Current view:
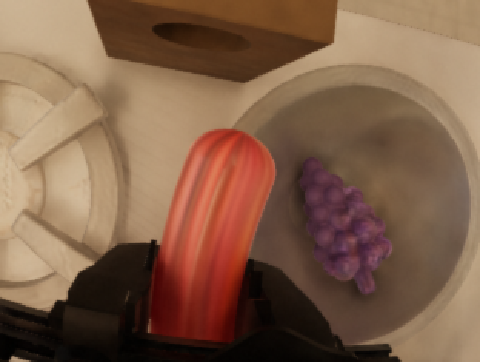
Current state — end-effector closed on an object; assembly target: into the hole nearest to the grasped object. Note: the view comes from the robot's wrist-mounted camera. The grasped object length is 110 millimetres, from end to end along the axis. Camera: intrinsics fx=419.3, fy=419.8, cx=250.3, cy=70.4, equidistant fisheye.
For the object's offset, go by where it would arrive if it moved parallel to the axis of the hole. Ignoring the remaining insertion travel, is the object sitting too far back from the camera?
No.
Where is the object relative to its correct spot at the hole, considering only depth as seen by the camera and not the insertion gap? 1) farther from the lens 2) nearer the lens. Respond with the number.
2
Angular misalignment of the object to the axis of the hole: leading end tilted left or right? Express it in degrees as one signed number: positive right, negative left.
-1
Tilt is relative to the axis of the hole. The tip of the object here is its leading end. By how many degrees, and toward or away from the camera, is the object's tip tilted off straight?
5 degrees, toward the camera.
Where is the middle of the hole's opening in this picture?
(201, 38)
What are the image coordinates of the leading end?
(232, 129)
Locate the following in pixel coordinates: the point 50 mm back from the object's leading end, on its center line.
(210, 290)
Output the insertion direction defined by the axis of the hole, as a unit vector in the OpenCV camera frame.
[0.15, -0.97, 0.18]
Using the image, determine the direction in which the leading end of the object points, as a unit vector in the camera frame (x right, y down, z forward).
[0.14, -0.99, 0.10]
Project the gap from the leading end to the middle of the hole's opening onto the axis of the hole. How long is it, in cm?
2.61 cm
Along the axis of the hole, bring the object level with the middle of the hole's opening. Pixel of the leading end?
(246, 41)
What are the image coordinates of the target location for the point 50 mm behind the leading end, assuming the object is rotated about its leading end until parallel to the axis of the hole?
(207, 295)
